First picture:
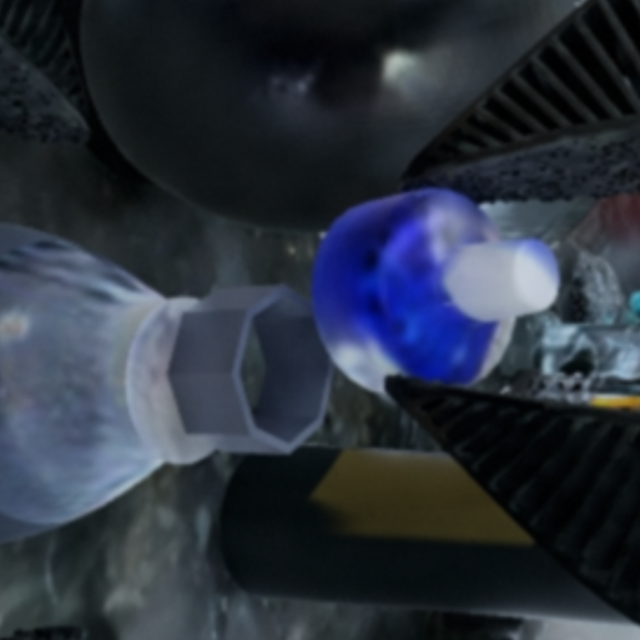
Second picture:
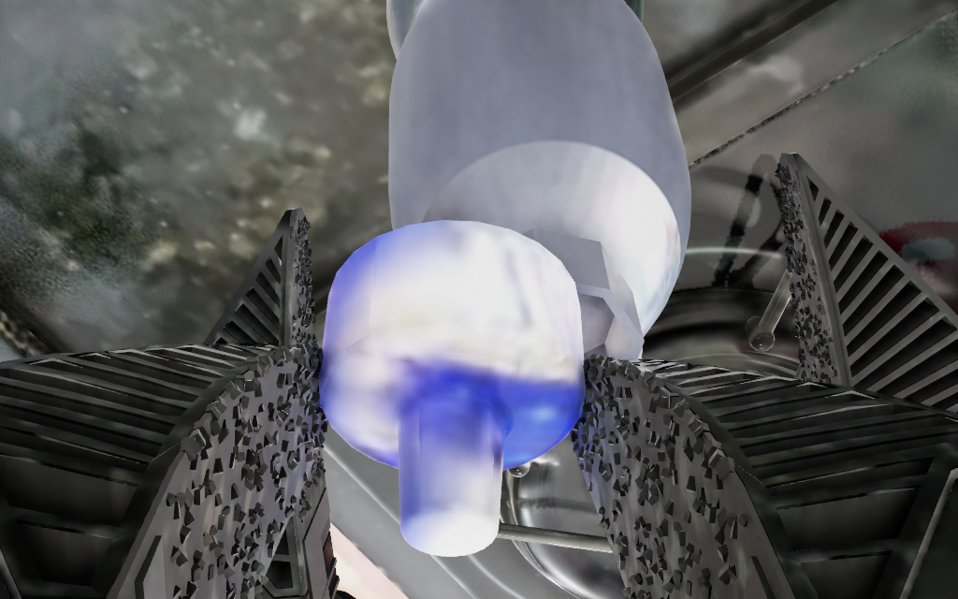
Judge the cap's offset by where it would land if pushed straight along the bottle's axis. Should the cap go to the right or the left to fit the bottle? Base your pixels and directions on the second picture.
It should go to the right.
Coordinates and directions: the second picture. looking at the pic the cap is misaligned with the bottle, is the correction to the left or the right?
to the right
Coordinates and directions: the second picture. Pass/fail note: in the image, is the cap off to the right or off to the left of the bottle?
Off to the left
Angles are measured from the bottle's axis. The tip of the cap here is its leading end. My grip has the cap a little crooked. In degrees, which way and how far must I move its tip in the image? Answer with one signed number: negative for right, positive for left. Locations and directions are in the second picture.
2°
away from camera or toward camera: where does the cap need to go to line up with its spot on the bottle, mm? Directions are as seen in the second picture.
away from camera, 13.8 mm
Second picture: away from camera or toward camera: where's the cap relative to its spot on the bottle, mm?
toward camera, 13.8 mm
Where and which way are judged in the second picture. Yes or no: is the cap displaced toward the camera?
Yes
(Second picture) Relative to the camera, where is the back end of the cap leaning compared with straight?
Away from the camera
